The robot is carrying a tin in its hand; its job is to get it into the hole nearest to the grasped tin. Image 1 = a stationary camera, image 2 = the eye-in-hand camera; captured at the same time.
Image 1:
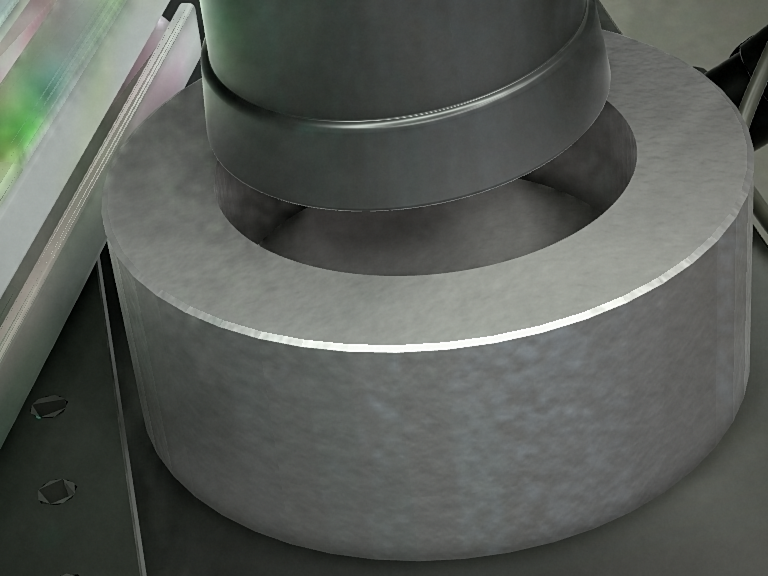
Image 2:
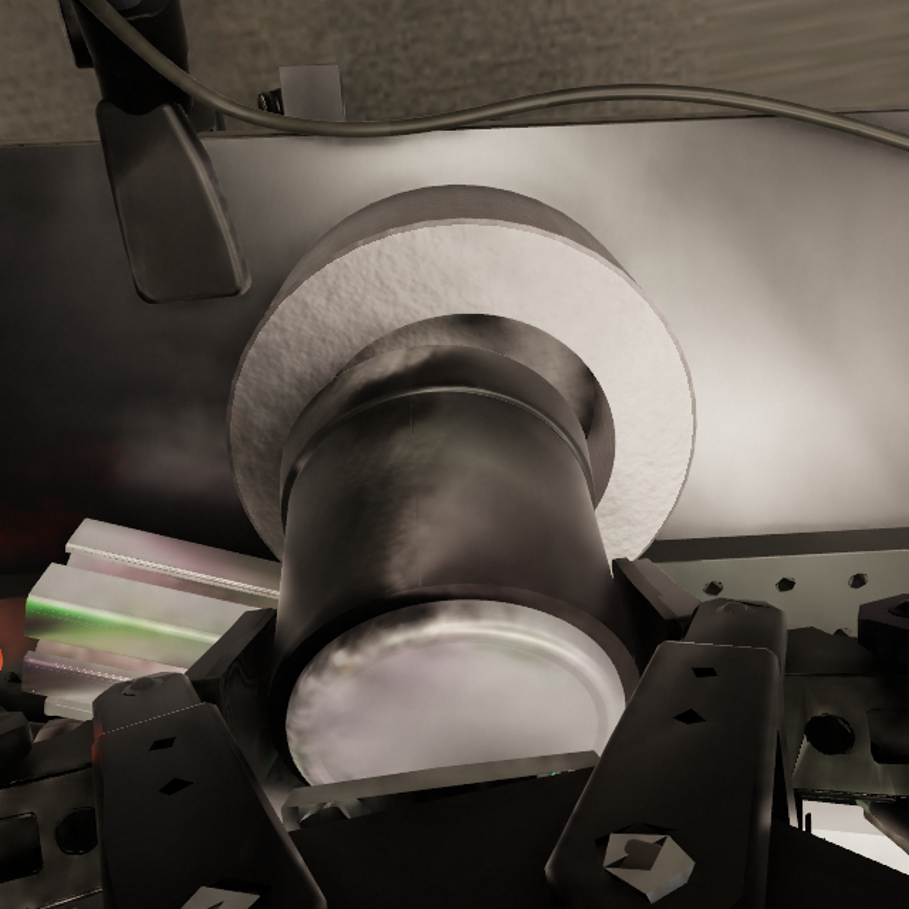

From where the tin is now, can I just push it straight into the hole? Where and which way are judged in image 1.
No. Swing the tin's back end 3 deg to the right and 2 deg further from the camera, pivoting on its leading end. Shift the tin 2.0 mm to the right and 6.8 mm nearer to the camera. Then guide it straight in.
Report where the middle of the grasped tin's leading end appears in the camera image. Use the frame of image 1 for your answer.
[407, 96]
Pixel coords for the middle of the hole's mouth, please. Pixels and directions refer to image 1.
[423, 156]
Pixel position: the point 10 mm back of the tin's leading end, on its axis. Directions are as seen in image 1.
[399, 49]
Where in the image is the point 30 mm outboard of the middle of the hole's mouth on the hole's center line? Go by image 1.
[410, 9]
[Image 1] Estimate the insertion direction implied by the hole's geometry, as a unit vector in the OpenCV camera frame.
[0.09, 0.82, 0.56]
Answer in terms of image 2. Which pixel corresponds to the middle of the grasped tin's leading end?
[436, 482]
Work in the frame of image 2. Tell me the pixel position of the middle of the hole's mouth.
[463, 459]
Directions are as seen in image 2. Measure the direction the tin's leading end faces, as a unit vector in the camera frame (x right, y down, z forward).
[-0.06, -0.55, 0.84]
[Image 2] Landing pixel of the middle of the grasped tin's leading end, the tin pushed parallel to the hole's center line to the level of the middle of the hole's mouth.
[436, 463]
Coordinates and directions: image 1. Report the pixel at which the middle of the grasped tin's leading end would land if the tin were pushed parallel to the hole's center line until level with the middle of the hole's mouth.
[411, 139]
